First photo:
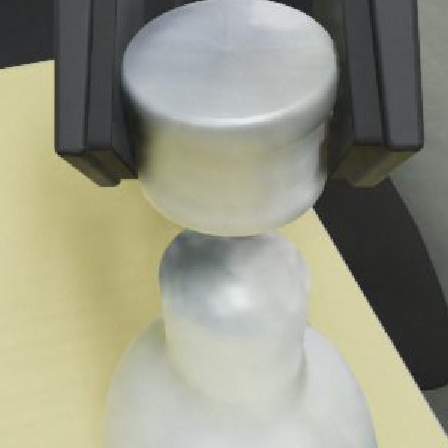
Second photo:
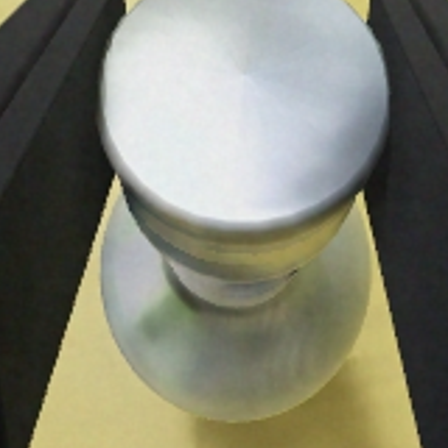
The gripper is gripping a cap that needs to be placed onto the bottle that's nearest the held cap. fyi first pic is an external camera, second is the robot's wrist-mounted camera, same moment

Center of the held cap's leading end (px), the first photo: (229, 166)
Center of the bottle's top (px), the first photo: (232, 272)
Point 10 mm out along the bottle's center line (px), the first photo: (232, 235)
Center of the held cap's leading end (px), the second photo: (239, 158)
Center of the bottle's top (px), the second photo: (236, 202)
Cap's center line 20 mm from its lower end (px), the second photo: (243, 85)
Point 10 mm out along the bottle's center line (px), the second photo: (236, 187)
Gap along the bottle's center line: 26 mm
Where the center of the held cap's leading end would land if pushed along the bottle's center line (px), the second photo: (238, 203)
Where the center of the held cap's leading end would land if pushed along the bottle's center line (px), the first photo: (230, 271)
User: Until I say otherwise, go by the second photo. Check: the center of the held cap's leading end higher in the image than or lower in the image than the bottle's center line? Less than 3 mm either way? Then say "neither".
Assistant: neither
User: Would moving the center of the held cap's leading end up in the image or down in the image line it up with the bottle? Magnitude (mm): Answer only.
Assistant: 0 mm
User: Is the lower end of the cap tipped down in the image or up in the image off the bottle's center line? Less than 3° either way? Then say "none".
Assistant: Down
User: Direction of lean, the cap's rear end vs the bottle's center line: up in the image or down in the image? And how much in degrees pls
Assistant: Up, 5°
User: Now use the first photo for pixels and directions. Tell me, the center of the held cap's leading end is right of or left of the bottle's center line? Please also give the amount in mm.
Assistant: 0 mm
